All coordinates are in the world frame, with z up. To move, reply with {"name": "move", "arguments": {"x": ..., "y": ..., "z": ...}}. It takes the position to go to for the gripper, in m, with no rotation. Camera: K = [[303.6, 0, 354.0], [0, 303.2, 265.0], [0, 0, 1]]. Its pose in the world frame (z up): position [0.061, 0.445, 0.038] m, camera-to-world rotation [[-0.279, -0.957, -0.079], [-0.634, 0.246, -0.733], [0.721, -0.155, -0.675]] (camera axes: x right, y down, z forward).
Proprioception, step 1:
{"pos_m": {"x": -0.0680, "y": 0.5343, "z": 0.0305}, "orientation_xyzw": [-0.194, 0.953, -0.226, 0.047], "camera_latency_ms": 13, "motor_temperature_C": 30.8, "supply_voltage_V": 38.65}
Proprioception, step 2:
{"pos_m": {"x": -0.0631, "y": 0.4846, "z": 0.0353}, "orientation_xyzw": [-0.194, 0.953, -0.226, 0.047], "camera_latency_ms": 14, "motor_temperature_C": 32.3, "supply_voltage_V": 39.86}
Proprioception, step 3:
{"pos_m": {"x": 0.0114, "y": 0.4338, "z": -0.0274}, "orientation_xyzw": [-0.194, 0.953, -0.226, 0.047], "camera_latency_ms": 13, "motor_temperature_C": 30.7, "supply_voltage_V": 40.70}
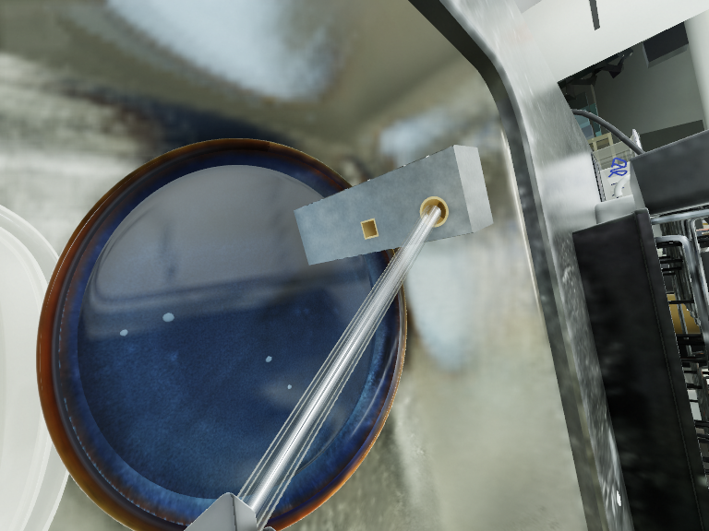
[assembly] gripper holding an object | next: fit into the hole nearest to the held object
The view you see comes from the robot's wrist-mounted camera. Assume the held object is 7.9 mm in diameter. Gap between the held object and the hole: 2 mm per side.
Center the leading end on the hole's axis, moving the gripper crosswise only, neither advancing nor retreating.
{"name": "move", "arguments": {"x": 0.0115, "y": 0.4338, "z": -0.0278}}
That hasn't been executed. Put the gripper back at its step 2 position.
{"name": "move", "arguments": {"x": -0.0631, "y": 0.4846, "z": 0.0353}}
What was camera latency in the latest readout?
13 ms
